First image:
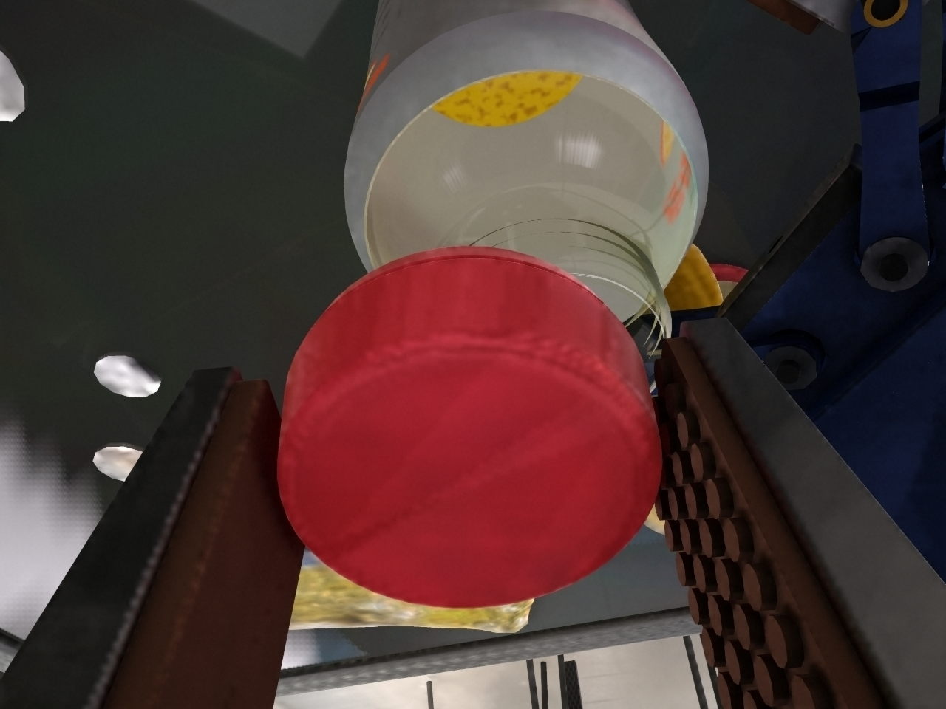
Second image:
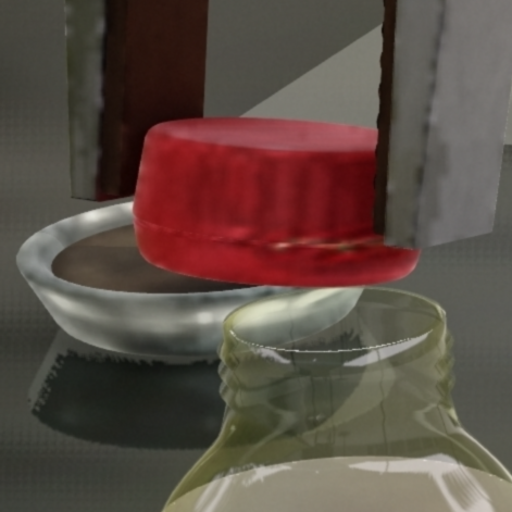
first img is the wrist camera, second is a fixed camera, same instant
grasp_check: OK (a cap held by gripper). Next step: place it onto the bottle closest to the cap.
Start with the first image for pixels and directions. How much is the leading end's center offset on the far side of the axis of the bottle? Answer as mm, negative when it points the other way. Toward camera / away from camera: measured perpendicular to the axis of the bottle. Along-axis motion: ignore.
-3.6

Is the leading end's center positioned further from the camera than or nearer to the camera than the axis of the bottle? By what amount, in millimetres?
nearer, 3.6 mm

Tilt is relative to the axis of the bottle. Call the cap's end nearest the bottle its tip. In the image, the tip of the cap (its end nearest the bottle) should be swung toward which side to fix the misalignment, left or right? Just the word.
right

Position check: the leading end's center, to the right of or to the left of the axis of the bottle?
left

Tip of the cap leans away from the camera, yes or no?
Yes
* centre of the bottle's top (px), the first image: [551, 365]
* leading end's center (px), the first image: [466, 385]
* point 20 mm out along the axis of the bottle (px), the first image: [573, 502]
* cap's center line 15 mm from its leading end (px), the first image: [471, 477]
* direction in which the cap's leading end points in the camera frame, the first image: [-0.04, -0.57, 0.82]
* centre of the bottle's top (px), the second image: [334, 318]
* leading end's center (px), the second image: [277, 265]
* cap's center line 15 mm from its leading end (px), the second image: [283, 155]
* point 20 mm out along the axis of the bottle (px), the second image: [326, 173]
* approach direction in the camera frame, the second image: [0.03, 0.96, 0.29]
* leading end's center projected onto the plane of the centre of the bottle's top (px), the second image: [279, 302]
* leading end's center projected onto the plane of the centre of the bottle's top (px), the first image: [465, 354]

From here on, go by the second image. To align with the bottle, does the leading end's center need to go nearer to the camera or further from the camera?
nearer

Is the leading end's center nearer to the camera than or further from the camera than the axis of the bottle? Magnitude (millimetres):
further, 8.5 mm
